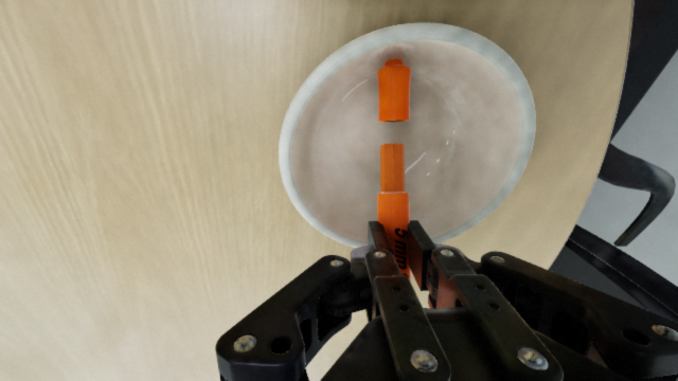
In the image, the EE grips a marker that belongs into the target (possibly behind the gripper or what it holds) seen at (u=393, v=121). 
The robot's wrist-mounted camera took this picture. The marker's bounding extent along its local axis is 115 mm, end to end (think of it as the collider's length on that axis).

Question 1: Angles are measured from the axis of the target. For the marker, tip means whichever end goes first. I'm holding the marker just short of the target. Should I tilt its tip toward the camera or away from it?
Toward the camera.

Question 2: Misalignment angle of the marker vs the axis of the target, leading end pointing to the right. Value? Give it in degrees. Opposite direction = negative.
-1

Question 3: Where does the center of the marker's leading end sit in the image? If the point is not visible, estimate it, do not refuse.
(392, 145)

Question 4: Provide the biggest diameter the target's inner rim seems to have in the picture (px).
26 px

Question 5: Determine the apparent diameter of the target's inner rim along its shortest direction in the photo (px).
2 px

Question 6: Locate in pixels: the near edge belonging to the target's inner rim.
(393, 120)

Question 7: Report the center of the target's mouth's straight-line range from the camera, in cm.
17.6 cm

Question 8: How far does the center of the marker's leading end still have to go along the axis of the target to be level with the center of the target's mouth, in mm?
13.5 mm

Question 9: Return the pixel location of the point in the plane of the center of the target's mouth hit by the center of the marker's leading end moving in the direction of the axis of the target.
(392, 120)

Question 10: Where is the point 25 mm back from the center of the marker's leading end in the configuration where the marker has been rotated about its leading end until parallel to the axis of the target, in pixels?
(392, 188)
